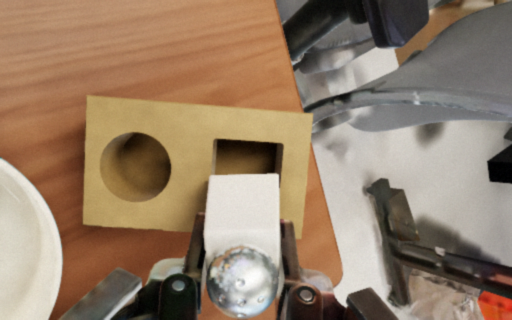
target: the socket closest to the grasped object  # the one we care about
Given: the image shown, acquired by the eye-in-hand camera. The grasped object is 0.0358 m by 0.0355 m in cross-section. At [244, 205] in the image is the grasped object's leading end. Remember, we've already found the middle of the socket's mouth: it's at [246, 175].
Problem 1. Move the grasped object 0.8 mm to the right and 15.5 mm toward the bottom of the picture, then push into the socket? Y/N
No. That move goes the wrong way. Tilt the grasped object's rear end 10° toward the top of the picture, pivoting on its leading end. Twist it 6° clockwise, as seen from its rear end. Shift the grasped object 0.8 mm to the right and 15.5 mm toward the top of the picture. Then guide it straight in.

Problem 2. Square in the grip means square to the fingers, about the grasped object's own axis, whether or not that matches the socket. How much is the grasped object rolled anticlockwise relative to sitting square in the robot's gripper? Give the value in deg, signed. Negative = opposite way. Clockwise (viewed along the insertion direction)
7

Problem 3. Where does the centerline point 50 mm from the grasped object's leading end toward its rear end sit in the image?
[243, 255]

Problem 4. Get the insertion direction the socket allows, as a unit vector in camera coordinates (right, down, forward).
[-0.04, -0.11, 0.99]

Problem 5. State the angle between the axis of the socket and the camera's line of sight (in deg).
9°

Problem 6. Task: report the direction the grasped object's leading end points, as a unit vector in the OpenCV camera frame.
[-0.02, -0.28, 0.96]

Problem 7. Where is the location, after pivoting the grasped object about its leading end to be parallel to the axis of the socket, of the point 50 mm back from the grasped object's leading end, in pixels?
[246, 235]

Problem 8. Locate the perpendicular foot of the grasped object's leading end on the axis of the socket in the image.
[246, 176]

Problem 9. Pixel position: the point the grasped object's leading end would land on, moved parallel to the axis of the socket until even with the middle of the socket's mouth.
[244, 204]
